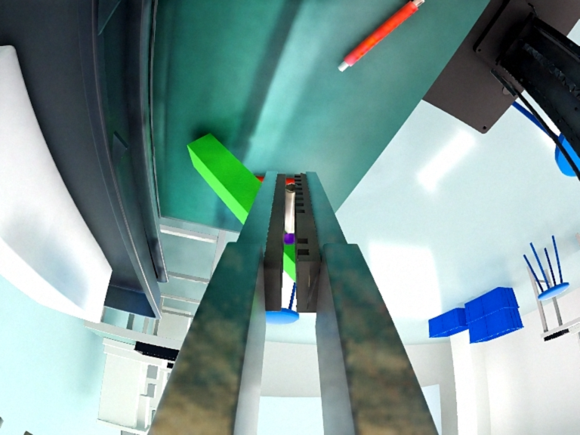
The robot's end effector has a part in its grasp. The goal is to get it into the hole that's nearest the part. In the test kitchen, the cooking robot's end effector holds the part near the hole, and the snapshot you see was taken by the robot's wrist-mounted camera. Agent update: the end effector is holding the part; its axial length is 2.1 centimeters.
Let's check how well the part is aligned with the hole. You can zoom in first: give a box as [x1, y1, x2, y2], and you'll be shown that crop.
[230, 150, 350, 270]
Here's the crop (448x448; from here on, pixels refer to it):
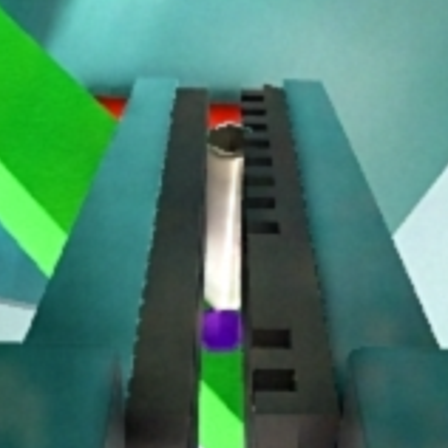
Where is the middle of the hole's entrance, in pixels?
(220, 329)
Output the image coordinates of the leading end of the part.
(226, 293)
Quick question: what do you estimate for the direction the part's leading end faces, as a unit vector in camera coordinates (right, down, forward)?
[-0.01, 0.61, 0.79]
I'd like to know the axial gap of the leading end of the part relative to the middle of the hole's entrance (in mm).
14.5
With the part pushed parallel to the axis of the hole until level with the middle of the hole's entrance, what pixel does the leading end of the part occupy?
(223, 367)
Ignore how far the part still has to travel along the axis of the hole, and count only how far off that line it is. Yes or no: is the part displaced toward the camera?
Yes
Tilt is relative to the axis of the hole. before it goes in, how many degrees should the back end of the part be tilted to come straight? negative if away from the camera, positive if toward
+3°
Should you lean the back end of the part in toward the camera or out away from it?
toward
